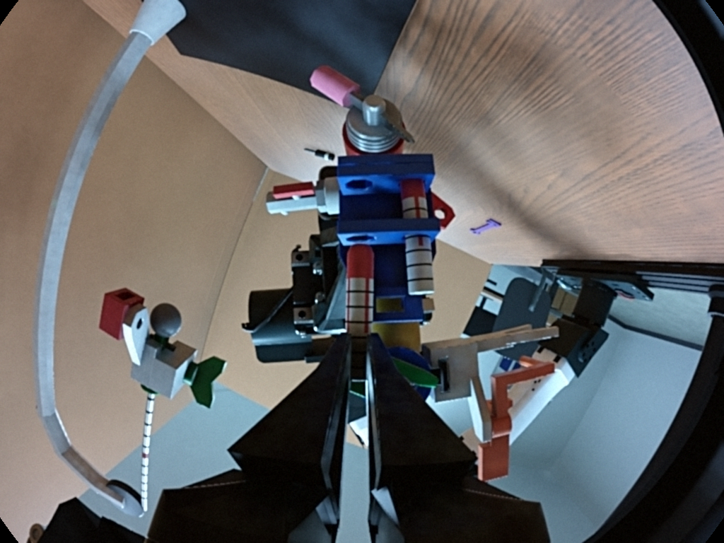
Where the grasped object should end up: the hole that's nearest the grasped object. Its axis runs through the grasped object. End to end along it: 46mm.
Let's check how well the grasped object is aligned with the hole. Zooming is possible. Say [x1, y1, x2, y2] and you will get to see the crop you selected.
[280, 210, 430, 360]
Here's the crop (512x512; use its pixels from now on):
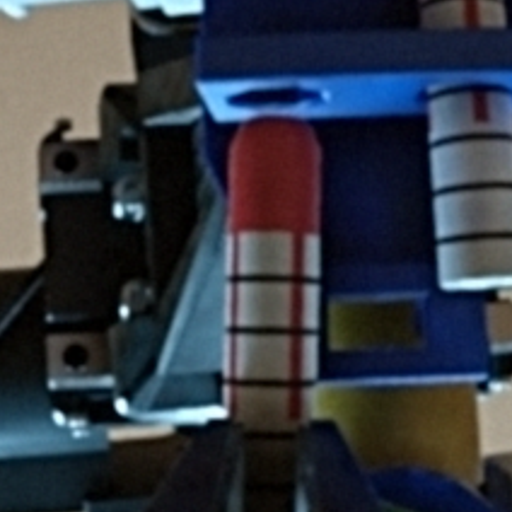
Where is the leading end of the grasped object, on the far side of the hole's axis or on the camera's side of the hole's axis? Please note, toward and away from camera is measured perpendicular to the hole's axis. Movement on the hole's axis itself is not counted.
Camera's side
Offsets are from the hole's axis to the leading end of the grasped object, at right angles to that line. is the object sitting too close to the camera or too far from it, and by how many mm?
too close to the camera, 3 mm
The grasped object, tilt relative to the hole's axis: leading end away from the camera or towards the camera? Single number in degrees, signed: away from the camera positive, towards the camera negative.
1
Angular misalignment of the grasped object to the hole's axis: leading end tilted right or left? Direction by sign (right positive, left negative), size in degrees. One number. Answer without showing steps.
4
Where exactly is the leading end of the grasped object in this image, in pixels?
x=276, y=120
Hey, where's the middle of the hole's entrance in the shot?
x=276, y=98
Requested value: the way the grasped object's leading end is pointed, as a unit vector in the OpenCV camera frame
[0.02, -0.99, 0.13]
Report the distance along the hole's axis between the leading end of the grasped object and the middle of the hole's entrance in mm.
3 mm
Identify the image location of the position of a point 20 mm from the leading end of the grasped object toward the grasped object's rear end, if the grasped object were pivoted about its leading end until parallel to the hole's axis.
x=284, y=317
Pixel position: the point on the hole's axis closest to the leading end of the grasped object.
x=278, y=125
